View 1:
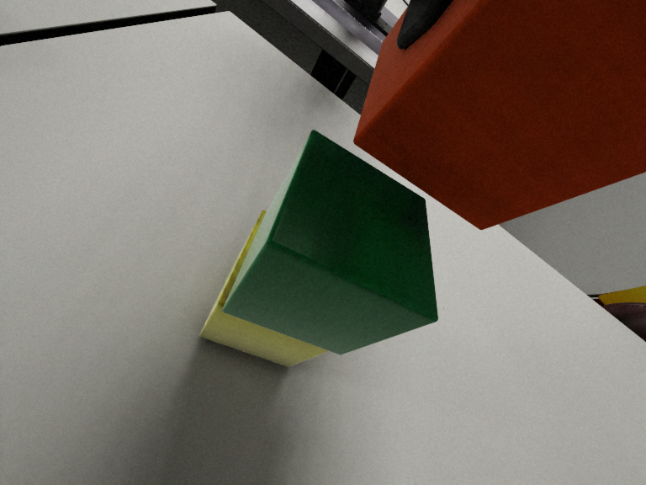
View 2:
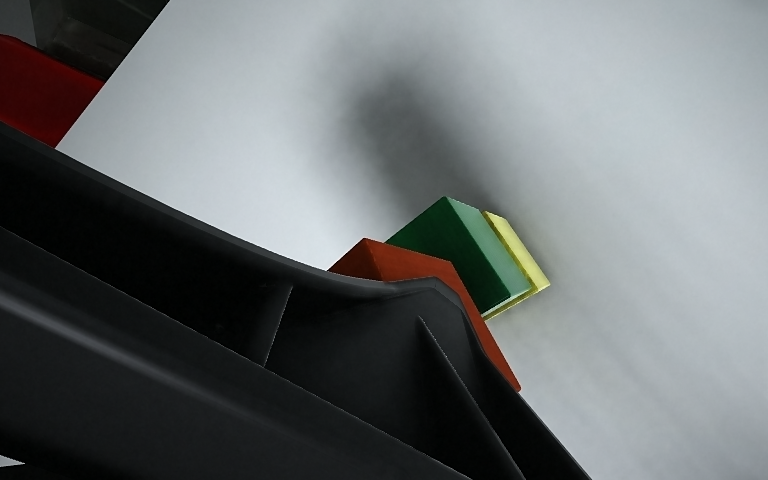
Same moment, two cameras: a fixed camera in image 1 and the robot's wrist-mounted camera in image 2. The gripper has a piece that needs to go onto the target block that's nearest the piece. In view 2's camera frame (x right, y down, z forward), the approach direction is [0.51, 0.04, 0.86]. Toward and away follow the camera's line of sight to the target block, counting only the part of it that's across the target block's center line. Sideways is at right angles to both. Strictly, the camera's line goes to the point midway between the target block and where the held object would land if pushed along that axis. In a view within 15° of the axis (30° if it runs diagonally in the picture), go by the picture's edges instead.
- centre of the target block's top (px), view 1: (369, 213)
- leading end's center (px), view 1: (428, 133)
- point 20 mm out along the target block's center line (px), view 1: (419, 166)
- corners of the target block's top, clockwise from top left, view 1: (312, 126), (427, 198), (441, 323), (265, 241)
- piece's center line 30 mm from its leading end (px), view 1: (533, 50)
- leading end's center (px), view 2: (430, 352)
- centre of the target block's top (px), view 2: (428, 275)
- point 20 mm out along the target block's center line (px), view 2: (408, 277)
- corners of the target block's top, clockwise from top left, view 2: (361, 258), (444, 193), (512, 296), (413, 354)
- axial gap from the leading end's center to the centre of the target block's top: 17.9 mm
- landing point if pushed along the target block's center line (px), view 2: (447, 342)
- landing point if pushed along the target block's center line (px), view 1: (392, 171)

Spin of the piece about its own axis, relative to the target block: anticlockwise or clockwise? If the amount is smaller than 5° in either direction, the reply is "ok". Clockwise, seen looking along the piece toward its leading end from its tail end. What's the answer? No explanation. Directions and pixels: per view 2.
ok

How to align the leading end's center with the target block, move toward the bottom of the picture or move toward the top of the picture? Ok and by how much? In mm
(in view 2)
up, 29.2 mm

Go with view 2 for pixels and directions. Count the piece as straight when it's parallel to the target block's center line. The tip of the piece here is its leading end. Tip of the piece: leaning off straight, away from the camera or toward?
Toward

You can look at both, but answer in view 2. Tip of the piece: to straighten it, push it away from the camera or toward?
Away
